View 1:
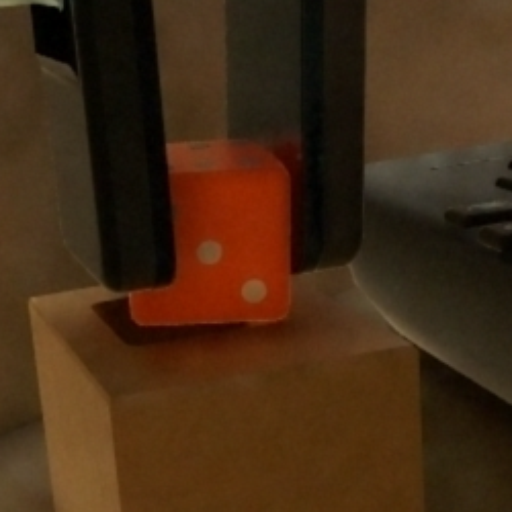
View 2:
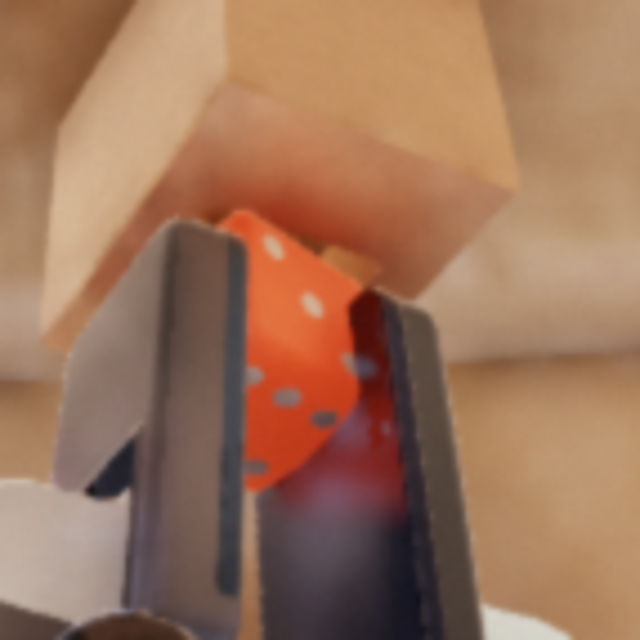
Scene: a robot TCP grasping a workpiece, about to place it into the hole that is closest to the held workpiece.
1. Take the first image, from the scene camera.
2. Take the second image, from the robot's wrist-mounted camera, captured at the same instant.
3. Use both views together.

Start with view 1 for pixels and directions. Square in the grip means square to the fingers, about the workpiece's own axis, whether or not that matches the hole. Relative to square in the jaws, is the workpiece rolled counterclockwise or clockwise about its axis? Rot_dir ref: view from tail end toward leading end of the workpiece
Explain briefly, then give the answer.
Across its leading end, its midline runs from (129, 304) to (280, 297)
Square in the fingers, that would run from (132, 310) to (276, 292)
So it's rolled about 13° clockwise
So: clockwise
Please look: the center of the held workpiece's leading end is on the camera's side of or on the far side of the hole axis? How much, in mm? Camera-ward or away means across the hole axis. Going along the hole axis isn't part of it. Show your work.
View 1: leading end at (204, 301), hole at (189, 310)
View 2: leading end at (246, 289), hole at (250, 294)
Let g be the gap along the axis, d the offset away from view 1's camera, and s the offset to the right in view 1
s ≈ 1.7 mm
In view 1 it looks 0.8 mm out along the axis: 0.96 g + 0.28 d = 0.8
In view 2 it looks -0.3 mm across the axis (right is positive): -0.73 d - 0.69 s = -0.3
Solving: g = 1.2 mm, d = -1.2 mm
So: 1.2 mm to the camera's side
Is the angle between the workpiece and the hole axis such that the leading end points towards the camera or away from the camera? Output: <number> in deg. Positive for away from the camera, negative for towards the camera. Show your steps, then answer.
Leading end at (204, 301)
10 mm back along its center line: (202, 207)
If it were straight, that would be at (196, 206)
The difference has a component of 1.3 px towards the camera
At about 2.05 px/mm, that's 1.3 / 2.05 = 0.6 mm
Its tail end leans asin(0.6 / 10) = 3° that way, so its leading end points away from the camera
So: 3
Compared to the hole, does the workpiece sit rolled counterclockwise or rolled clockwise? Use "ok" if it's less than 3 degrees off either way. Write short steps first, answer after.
Across its leading end, its midline runs from (129, 304) to (280, 297)
Matched to the hole, that would run from (132, 310) to (276, 291)
So it's rolled about 14° clockwise
So: clockwise
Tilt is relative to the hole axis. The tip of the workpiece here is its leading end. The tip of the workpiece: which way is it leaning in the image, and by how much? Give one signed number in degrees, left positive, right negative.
3°
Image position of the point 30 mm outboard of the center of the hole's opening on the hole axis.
(162, 16)
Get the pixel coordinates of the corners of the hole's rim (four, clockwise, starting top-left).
(87, 304), (240, 277), (303, 317), (129, 348)
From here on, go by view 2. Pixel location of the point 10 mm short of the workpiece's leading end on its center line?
(249, 374)
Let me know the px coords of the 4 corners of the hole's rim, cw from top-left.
(207, 203), (386, 264), (287, 372), (119, 321)
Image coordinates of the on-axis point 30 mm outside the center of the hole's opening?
(260, 590)
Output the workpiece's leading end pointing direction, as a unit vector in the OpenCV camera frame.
[0.01, -0.58, 0.82]
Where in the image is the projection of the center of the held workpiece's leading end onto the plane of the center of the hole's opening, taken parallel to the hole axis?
(246, 279)
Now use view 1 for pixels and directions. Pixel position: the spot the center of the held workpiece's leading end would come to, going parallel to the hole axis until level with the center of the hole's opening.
(205, 312)
